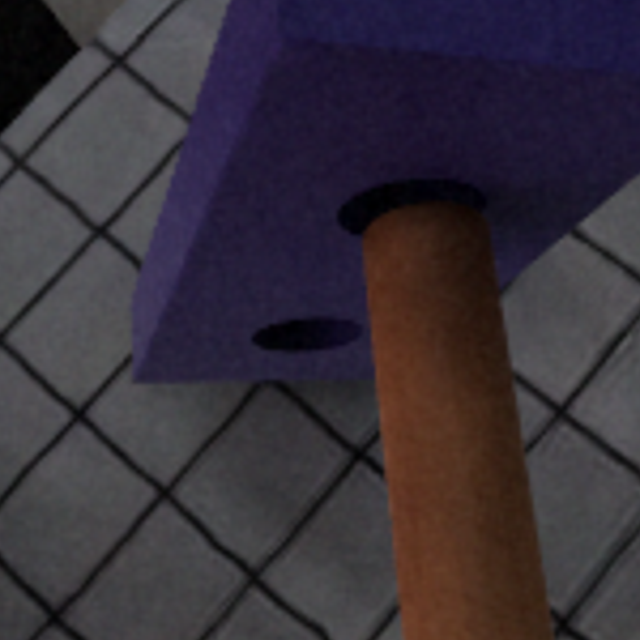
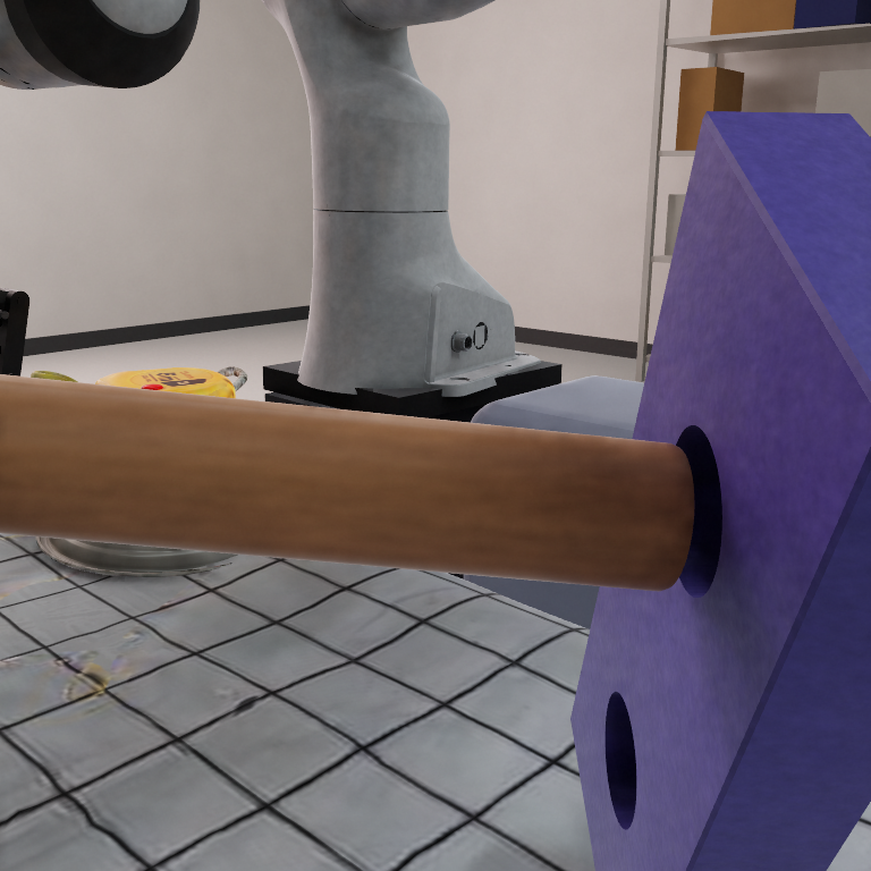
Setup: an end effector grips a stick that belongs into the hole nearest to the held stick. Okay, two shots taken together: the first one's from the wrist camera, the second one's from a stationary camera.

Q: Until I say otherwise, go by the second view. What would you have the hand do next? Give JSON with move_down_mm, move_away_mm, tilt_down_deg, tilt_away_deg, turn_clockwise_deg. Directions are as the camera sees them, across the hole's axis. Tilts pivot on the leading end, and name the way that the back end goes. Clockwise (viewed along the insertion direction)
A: {"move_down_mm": -1.1, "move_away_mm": 1.7, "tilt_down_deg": 6, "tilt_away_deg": 3, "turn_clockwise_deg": 0}
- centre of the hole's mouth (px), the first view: (412, 211)
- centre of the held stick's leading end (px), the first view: (425, 231)
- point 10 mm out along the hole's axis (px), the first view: (417, 260)
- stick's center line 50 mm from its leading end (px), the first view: (458, 485)
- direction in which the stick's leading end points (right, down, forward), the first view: [-0.11, -0.91, 0.39]
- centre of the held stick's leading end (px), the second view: (670, 517)
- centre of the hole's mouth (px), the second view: (692, 511)
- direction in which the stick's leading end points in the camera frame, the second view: [0.99, 0.10, 0.09]
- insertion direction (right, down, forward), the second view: [1.00, 0.00, 0.05]
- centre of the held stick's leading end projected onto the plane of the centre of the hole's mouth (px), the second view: (696, 517)
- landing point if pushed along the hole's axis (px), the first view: (422, 210)
